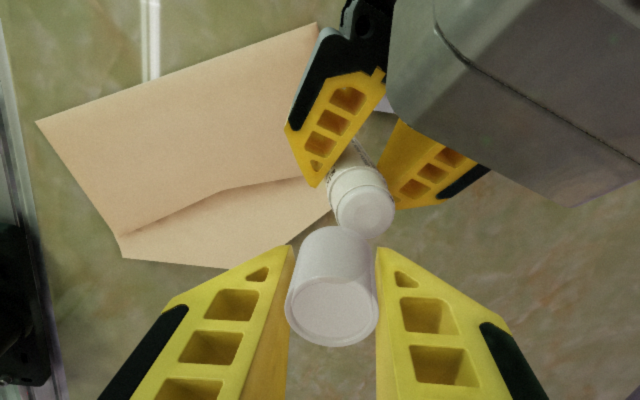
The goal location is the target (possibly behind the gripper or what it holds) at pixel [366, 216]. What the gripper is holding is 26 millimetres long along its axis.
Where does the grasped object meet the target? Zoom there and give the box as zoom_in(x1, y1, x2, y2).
zoom_in(260, 150, 440, 330)
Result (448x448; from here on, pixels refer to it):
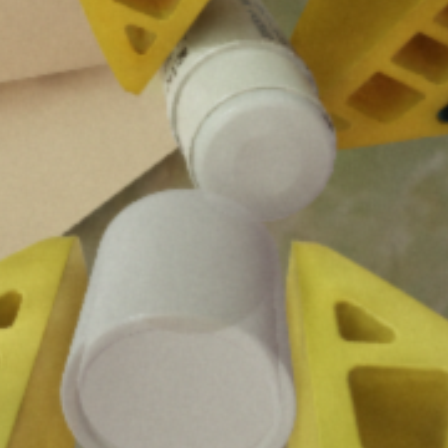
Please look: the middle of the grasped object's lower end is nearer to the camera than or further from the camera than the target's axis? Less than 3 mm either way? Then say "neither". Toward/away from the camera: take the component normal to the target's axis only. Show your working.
Leading end at (188, 266), target at (265, 166)
Gap along the axis ≈ 8.3 mm
Pushed straight on, it lands at (183, 233)
Its miss has a component of 46.2 px further from the camera
Scale that way ≈ 5.83 px/mm
Offset = 46.2 / 5.83 = 7.9 mm
Final answer: further
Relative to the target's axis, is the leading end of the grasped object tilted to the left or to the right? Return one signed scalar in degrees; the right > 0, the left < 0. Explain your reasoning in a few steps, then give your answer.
Leading end at (188, 266)
20 mm back along its center line: (180, 368)
If it were straight, that would be at (203, 369)
The difference has a component of 22.0 px to the left
At about 8.59 px/mm, that's 22.0 / 8.59 = 2.6 mm
Its back end leans asin(2.6 / 20) = 7° that way, so its leading end points to the right
Final answer: 7
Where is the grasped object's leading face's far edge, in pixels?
(207, 337)
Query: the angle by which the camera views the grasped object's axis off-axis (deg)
36°
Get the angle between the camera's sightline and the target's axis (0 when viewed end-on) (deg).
30°
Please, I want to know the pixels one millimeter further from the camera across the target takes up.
6.0
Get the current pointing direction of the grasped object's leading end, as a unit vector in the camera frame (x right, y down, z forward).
[0.09, -0.42, 0.90]
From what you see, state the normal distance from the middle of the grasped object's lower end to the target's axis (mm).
16.2 mm
